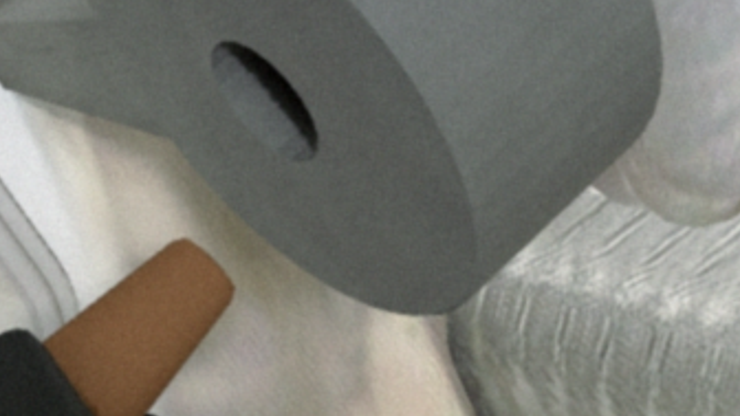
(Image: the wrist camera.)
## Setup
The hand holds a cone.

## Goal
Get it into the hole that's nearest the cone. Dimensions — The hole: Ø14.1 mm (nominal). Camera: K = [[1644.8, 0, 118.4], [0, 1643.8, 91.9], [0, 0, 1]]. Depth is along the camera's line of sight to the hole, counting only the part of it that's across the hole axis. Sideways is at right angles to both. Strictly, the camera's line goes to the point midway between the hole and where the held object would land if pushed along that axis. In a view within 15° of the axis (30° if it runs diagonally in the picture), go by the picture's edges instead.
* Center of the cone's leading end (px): (211, 261)
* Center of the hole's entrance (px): (263, 102)
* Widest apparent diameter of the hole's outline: 149 px
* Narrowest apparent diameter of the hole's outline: 61 px
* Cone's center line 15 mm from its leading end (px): (97, 377)
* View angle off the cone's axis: 83°
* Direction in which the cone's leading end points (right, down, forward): [0.71, -0.69, 0.16]
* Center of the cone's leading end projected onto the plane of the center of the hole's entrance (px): (315, 171)
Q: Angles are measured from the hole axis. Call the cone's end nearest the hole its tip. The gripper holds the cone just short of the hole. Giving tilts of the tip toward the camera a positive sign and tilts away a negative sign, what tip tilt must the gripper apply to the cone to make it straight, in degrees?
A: -12°
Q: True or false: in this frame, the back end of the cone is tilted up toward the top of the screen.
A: False
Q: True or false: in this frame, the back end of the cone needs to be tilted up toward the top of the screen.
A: True
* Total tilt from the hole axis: 13°
